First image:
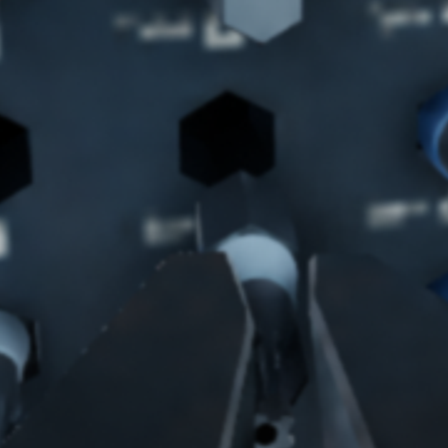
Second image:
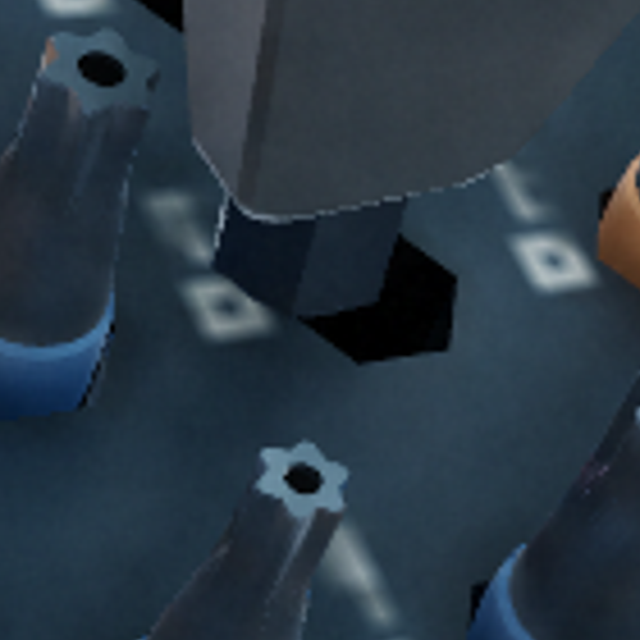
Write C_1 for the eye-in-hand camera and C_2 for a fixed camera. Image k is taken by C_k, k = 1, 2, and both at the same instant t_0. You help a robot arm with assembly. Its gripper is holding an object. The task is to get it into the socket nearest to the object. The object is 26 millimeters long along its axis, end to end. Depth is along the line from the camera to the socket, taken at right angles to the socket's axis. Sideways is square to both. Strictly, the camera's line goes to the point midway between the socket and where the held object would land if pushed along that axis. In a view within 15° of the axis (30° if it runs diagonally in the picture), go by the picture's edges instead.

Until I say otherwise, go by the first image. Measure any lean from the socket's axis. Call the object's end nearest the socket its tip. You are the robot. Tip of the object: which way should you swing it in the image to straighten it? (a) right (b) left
b
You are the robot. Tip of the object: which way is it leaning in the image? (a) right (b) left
a
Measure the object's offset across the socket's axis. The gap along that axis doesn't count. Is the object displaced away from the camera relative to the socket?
Yes
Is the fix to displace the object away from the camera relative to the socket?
No
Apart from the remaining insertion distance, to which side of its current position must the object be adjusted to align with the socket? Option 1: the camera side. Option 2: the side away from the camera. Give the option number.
1
